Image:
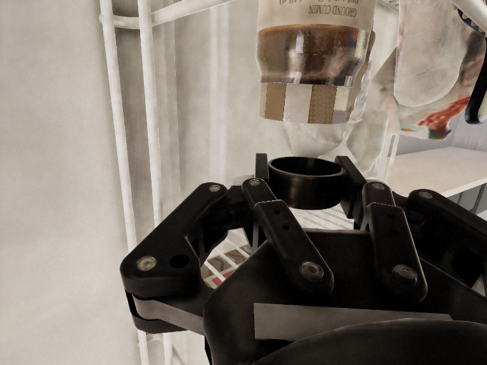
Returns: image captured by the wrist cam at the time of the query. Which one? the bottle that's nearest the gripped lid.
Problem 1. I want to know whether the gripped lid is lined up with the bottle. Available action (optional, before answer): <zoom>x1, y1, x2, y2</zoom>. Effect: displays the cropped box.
<zoom>230, 70, 410, 250</zoom>
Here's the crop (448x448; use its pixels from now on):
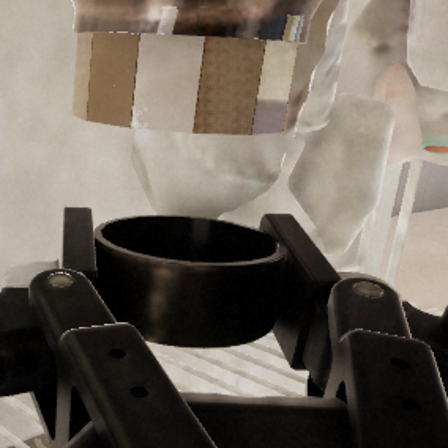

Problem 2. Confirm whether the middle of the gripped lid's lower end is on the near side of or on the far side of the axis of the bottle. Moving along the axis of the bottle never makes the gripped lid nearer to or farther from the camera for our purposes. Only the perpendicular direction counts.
far side

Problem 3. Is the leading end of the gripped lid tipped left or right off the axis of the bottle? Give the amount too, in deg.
left, 1.0 degrees

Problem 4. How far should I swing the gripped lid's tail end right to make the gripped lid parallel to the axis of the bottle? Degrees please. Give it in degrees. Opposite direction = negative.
-1.0
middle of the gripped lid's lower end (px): [187, 236]
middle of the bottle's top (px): [176, 121]
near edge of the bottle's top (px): [172, 132]
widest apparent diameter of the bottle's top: 209 px
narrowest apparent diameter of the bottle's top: 18 px
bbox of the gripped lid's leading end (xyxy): [92, 214, 287, 265]
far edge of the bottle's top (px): [179, 114]
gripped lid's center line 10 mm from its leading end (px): [183, 277]
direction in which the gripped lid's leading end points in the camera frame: [0.03, -0.94, -0.33]
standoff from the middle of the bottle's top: 27.6 mm
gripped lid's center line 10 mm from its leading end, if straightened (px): [182, 277]
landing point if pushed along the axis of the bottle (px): [203, 114]
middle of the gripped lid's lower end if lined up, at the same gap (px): [159, 262]
